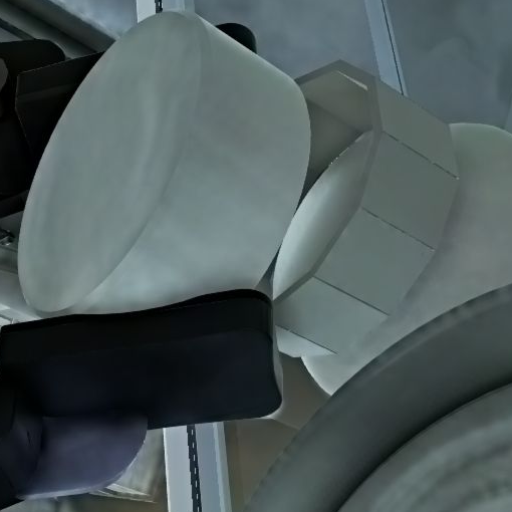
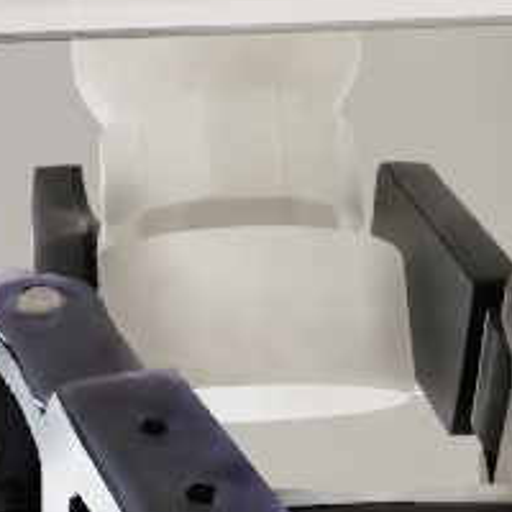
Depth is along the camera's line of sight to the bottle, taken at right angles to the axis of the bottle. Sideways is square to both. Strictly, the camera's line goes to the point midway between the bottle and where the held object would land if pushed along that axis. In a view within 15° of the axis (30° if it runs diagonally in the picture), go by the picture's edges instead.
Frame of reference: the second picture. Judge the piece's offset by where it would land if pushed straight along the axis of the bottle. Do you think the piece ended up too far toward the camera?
Yes
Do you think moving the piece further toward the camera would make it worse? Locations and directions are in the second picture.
Yes
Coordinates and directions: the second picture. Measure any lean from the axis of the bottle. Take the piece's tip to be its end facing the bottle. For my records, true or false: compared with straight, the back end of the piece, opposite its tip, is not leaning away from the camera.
False
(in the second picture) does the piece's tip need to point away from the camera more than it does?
yes
